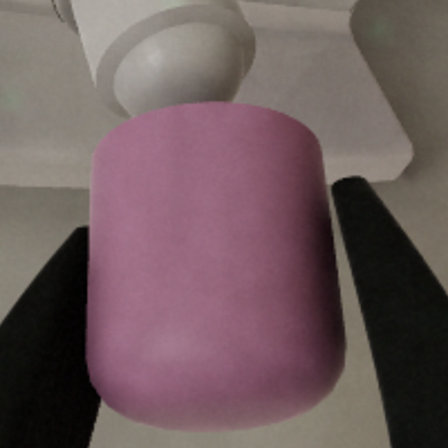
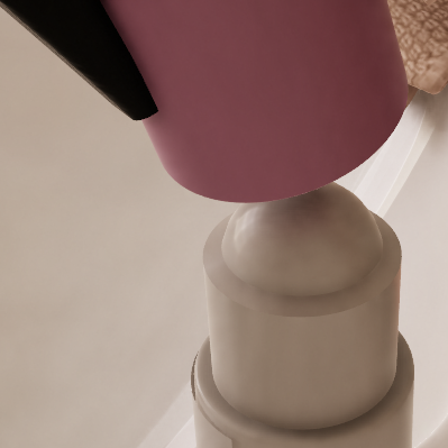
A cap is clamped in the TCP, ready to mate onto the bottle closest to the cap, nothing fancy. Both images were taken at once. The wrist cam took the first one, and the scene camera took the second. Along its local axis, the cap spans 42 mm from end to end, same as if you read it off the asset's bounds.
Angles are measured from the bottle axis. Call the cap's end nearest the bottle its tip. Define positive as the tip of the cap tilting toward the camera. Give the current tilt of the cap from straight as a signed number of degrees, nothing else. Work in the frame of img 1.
2
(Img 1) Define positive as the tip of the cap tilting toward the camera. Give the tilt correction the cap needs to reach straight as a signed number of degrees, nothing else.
-2
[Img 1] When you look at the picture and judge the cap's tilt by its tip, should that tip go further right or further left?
The tip should go further left.
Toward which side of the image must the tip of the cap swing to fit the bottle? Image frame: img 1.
Left
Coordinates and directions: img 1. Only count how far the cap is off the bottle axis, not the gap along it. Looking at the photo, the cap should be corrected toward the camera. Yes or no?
No
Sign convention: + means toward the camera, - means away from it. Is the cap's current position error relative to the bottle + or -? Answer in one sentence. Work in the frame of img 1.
The error is +.
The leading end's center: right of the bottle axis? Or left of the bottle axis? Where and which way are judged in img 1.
left
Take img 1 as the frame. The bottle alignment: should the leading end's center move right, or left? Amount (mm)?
right, 1.6 mm
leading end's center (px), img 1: (207, 165)
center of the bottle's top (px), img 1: (196, 113)
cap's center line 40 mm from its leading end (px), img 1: (219, 409)
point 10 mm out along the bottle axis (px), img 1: (215, 158)
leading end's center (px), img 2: (281, 110)
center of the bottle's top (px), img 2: (301, 190)
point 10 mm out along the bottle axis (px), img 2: (300, 132)
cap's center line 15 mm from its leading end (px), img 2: (250, 25)
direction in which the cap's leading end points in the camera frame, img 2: [0.22, 0.65, 0.72]
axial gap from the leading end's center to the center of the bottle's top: 12.5 mm
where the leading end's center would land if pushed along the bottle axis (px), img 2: (283, 183)
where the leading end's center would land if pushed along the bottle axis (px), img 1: (184, 107)
